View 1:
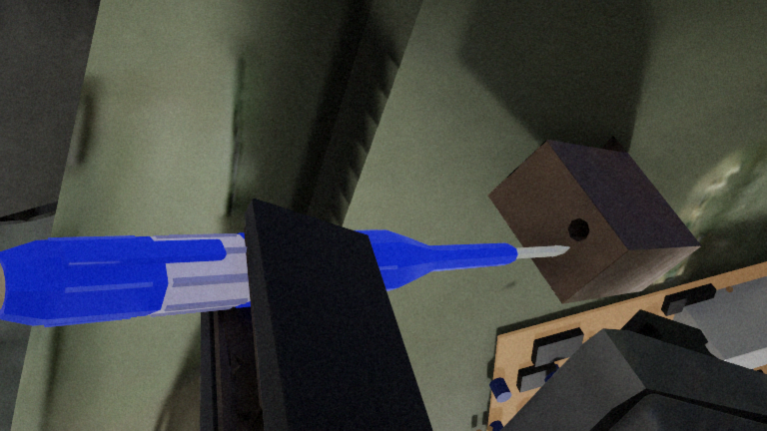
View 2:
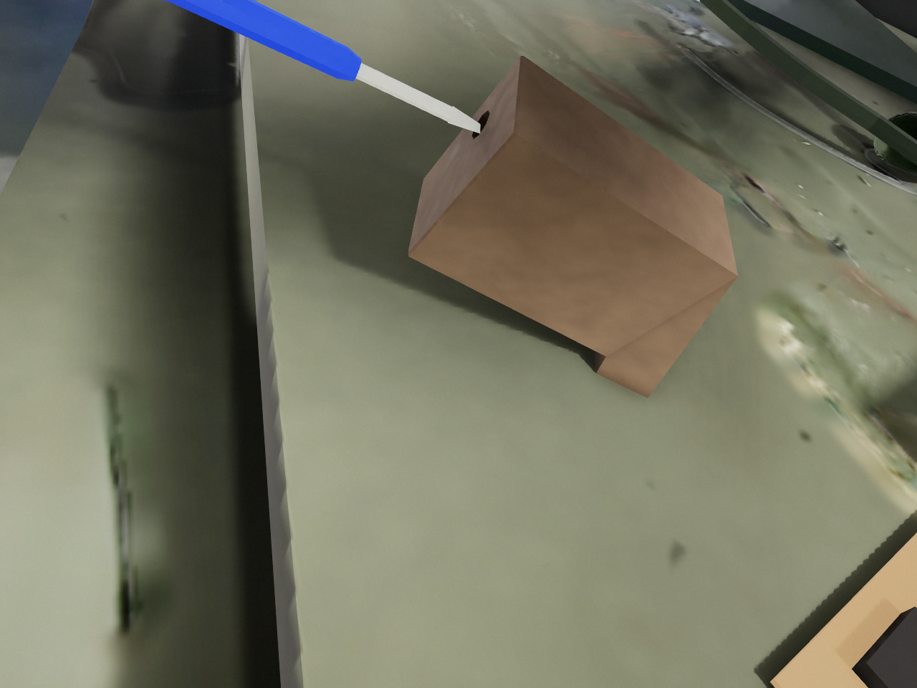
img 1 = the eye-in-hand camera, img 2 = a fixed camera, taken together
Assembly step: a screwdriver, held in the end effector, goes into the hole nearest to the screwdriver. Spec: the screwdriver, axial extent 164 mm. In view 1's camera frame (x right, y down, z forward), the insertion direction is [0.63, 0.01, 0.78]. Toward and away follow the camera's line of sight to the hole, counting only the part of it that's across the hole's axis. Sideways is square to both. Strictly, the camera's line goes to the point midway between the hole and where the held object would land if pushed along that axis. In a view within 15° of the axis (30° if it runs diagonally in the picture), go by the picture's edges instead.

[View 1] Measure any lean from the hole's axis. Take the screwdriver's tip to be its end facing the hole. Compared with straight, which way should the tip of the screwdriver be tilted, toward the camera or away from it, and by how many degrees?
Away from the camera, 7°
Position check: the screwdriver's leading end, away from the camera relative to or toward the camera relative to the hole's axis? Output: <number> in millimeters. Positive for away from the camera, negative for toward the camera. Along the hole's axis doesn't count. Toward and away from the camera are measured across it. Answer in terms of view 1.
3.1
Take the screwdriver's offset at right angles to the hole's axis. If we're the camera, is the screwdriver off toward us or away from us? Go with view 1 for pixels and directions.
away from us
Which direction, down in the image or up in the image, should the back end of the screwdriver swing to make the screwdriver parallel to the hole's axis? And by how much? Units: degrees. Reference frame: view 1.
0°
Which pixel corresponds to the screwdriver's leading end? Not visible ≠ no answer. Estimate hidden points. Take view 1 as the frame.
[567, 250]
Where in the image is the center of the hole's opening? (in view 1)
[578, 229]
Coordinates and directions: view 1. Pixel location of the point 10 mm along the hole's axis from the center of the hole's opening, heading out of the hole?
[562, 230]
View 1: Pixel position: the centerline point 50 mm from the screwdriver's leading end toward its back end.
[455, 257]
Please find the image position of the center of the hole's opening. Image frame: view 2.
[480, 124]
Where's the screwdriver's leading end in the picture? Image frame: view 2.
[480, 128]
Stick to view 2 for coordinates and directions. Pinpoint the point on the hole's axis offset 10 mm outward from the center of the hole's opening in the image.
[441, 100]
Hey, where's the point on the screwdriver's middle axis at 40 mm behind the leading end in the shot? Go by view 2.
[290, 37]
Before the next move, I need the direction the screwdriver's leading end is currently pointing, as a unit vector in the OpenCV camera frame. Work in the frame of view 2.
[0.88, 0.28, 0.40]
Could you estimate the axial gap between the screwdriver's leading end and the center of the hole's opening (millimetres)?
1.5 mm
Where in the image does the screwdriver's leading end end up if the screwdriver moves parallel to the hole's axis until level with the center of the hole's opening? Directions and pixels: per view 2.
[486, 132]
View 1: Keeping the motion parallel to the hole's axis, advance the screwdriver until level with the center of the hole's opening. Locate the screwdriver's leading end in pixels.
[569, 250]
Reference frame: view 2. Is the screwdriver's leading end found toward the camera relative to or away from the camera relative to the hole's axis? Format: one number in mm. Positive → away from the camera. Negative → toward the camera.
-6.6
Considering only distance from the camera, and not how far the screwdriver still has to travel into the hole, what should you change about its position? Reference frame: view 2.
Move it farther from the camera
